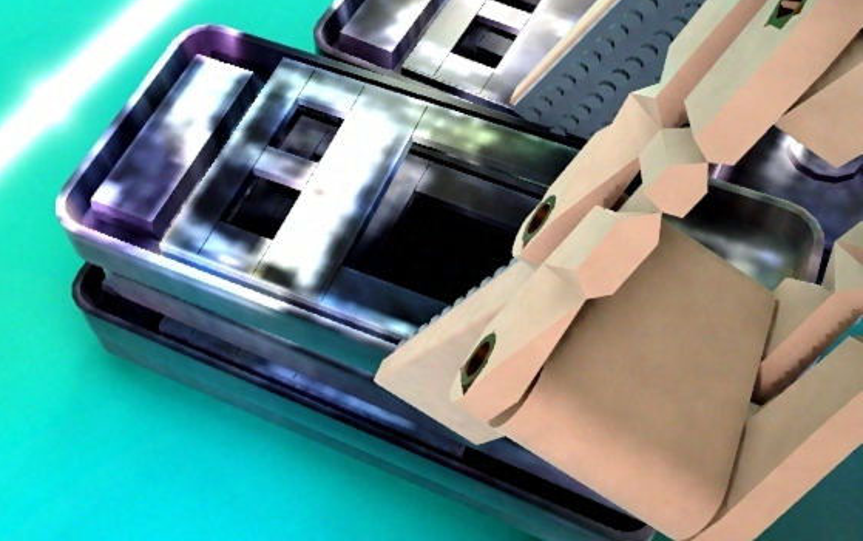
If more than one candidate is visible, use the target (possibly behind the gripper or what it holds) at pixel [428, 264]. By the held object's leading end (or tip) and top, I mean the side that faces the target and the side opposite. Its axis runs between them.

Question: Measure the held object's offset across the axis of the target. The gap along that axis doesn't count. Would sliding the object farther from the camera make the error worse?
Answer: No

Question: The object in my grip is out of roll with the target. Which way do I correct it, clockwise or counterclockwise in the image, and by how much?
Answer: Clockwise, by 2°.

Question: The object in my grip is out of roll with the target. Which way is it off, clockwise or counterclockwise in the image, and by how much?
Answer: Counterclockwise, by 2°.
